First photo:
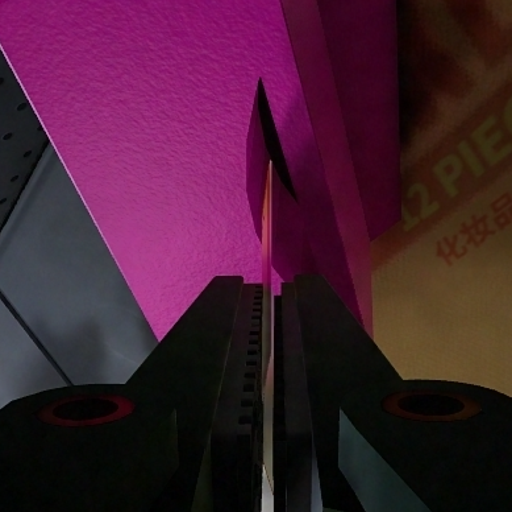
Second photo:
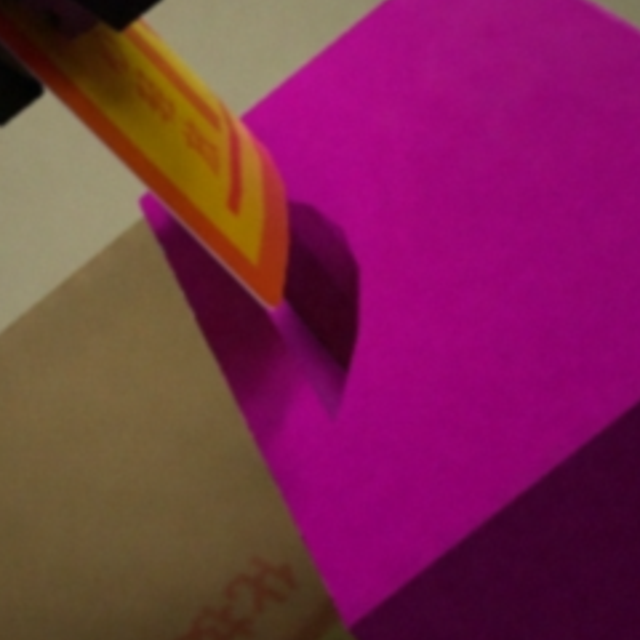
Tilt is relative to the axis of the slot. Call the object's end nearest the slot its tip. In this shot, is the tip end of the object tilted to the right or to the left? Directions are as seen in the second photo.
It's tilted to the right.
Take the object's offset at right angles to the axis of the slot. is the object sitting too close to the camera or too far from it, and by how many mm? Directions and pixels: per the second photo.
too far from the camera, 9.7 mm
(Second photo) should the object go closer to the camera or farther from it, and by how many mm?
closer to the camera, 9.7 mm
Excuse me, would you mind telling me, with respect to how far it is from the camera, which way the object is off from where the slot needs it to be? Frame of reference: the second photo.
Too far from the camera
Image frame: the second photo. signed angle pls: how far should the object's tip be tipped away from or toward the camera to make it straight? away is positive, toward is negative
-2°
